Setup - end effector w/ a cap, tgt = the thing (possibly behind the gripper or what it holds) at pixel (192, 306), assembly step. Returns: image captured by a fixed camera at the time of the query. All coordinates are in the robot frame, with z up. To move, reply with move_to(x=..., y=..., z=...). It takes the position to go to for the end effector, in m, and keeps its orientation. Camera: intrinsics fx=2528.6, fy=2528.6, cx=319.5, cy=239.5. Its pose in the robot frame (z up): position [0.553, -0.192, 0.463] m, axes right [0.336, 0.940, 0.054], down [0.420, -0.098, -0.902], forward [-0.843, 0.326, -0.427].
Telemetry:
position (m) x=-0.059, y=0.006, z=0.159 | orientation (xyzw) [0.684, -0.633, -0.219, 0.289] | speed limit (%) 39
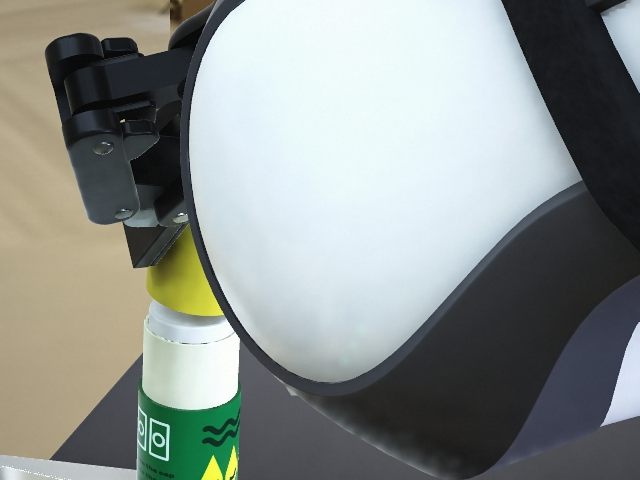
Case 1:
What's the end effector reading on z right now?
0.159 m

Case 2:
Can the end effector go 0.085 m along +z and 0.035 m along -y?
move_to(x=-0.059, y=-0.029, z=0.244)

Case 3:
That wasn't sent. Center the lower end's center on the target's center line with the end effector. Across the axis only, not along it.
move_to(x=-0.058, y=0.003, z=0.159)
